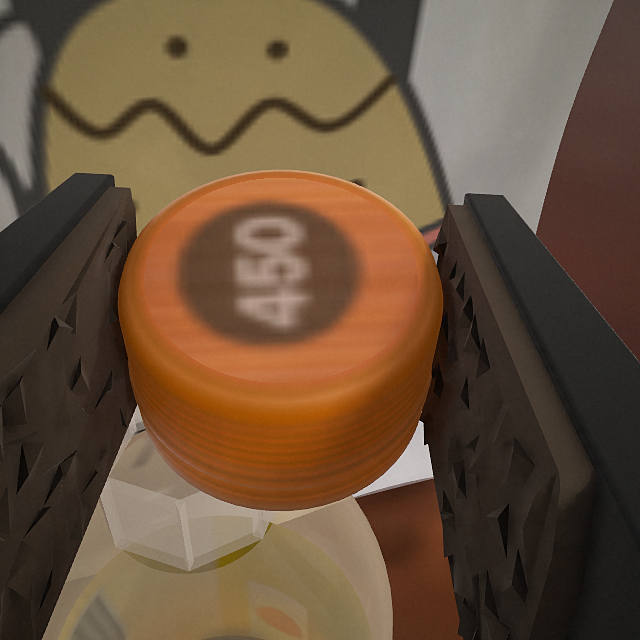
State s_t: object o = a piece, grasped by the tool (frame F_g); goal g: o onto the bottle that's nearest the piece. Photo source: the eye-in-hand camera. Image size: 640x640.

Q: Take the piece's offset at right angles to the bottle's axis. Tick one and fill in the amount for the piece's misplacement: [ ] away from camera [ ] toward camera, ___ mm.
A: Toward camera, 3.9 mm

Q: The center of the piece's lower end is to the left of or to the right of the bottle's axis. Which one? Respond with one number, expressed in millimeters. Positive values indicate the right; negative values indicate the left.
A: +11.8

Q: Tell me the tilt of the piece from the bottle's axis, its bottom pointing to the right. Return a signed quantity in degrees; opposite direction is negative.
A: +1

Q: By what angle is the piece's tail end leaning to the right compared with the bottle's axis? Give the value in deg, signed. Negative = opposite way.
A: -1

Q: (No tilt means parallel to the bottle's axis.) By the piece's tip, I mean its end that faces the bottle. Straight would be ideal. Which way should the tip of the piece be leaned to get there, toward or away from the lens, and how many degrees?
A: Toward the lens, 5°

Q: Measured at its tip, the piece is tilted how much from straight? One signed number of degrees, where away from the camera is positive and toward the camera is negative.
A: +5°
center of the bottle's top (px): [183, 415]
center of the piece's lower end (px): [282, 380]
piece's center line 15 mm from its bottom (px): [282, 295]
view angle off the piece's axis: 34°
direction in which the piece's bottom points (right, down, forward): [-0.04, 0.62, 0.79]
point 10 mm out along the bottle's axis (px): [176, 363]
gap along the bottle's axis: 10.4 mm
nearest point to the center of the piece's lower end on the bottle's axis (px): [176, 360]
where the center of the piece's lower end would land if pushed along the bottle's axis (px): [281, 434]
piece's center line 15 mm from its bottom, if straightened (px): [284, 284]
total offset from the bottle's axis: 12.5 mm
